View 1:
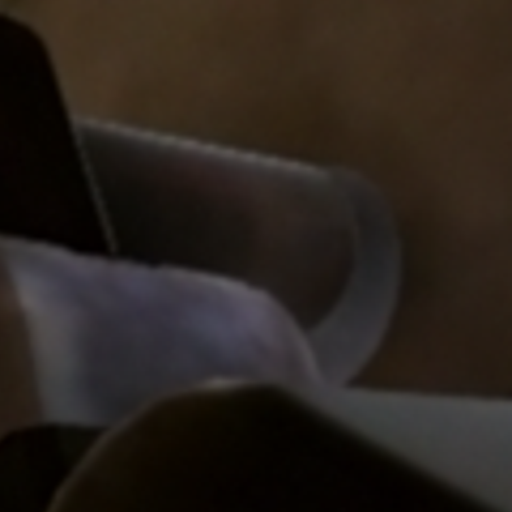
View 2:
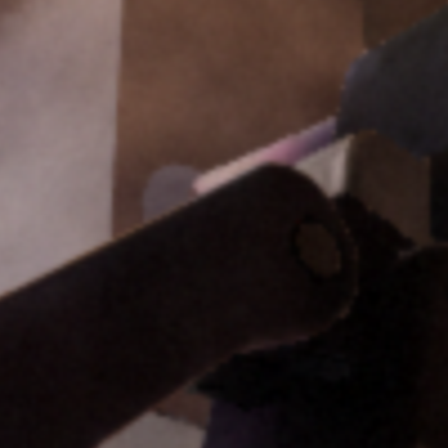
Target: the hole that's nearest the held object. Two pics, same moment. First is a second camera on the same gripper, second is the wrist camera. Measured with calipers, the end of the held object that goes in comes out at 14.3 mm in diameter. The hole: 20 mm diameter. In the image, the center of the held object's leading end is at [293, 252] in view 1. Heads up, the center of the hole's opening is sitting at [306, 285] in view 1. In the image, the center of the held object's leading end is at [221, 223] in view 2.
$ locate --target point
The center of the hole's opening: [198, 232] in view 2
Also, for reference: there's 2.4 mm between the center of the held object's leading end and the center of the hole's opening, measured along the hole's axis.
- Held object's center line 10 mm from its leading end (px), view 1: [207, 241]
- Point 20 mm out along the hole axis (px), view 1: [116, 238]
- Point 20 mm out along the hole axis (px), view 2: [304, 175]
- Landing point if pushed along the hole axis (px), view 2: [209, 229]
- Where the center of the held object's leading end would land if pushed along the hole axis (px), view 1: [313, 257]
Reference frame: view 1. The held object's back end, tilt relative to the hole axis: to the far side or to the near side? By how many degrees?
Near side, 5.7°
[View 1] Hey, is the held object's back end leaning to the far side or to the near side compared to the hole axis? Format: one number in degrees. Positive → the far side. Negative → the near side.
-5.7
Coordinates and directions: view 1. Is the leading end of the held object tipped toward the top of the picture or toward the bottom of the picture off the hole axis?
Up
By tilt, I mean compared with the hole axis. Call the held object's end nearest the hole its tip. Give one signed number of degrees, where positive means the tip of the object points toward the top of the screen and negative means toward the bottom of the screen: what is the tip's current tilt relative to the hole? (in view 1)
4.9
